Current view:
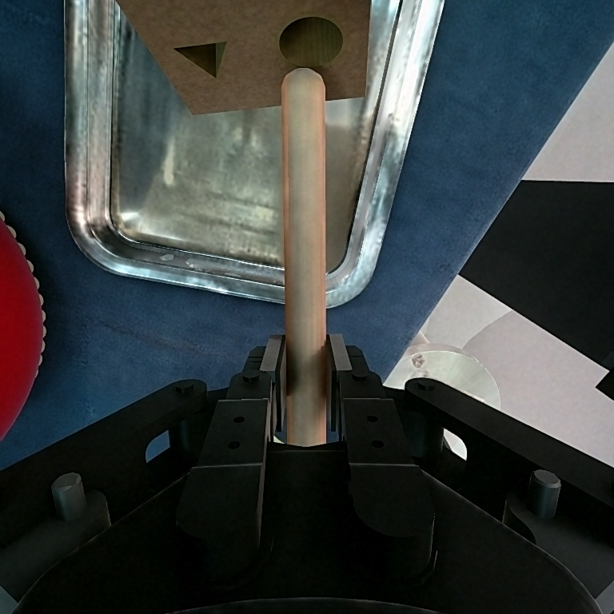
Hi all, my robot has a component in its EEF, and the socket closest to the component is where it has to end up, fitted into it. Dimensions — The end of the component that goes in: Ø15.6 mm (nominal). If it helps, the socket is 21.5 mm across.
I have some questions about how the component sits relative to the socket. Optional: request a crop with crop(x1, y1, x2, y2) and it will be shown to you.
crop(160, 0, 450, 290)
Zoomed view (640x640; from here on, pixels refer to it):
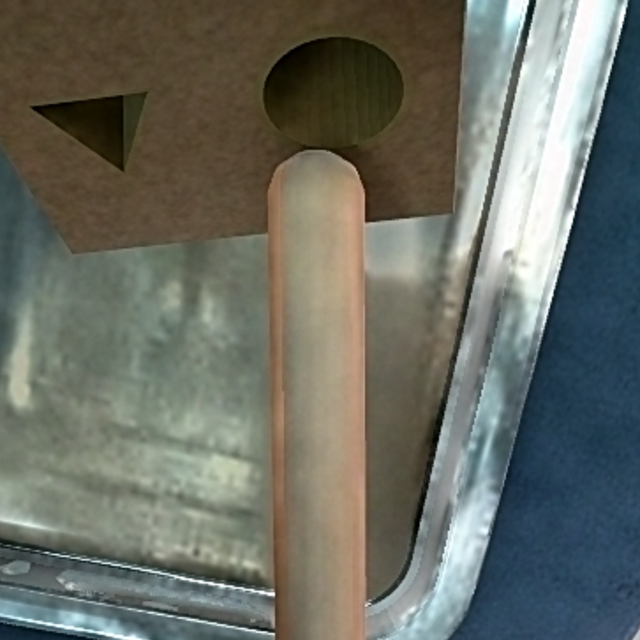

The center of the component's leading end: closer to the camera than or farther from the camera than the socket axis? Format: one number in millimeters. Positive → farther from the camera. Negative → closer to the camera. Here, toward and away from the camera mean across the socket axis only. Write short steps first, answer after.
Leading end at (315, 161), socket at (333, 97)
Gap along the axis ≈ 4.9 mm
Pushed straight in, it lands at (314, 133)
Its miss has a component of 34.8 px farther from the camera
Scale that way ≈ 4.84 px/mm
Offset = 34.8 / 4.84 = 7.2 mm
=> 7.2

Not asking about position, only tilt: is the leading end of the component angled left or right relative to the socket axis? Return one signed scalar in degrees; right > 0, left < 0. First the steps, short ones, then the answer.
Leading end at (315, 161)
50 mm back along its center line: (318, 478)
If it were straight, that would be at (327, 460)
The difference has a component of 11.2 px left
At about 6.19 px/mm, that's 11.2 / 6.19 = 1.8 mm
Its back end leans asin(1.8 / 50) = 2° that way, so its leading end points right
=> 2

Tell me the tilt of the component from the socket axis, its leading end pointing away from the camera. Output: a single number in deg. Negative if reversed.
-14

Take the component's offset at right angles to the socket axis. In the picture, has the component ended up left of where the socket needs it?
Yes
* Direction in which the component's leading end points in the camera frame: [-0.01, -0.99, -0.13]
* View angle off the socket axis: 50°
